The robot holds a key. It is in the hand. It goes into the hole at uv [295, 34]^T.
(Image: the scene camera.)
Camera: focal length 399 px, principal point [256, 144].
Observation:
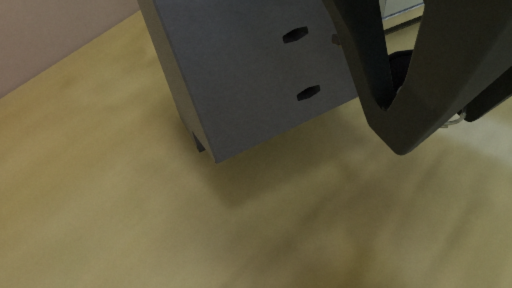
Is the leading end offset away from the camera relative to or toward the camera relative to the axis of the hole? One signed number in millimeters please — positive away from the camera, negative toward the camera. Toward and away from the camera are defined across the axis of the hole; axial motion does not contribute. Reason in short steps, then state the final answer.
Leading end at [332, 35], hole at [295, 34]
Gap along the axis ≈ 7.1 mm
Pushed straight in, it lands at [321, 32]
Its miss has a component of 24.3 px away from the camera
Scale that way ≈ 2.46 px/mm
Offset = 24.3 / 2.46 = 9.9 mm
Answer: 9.9
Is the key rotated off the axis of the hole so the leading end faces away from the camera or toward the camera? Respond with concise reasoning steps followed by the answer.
If it were straight, the key would be seen about 35° from end-on
It's seen about 43° from end-on
Its back end leans 43 - 35 = 8° away from the camera, so its leading end points toward the camera
Answer: Toward
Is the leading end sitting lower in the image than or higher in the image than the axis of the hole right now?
Higher
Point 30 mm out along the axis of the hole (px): [346, 50]
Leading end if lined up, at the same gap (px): [305, 38]
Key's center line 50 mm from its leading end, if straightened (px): [451, 68]
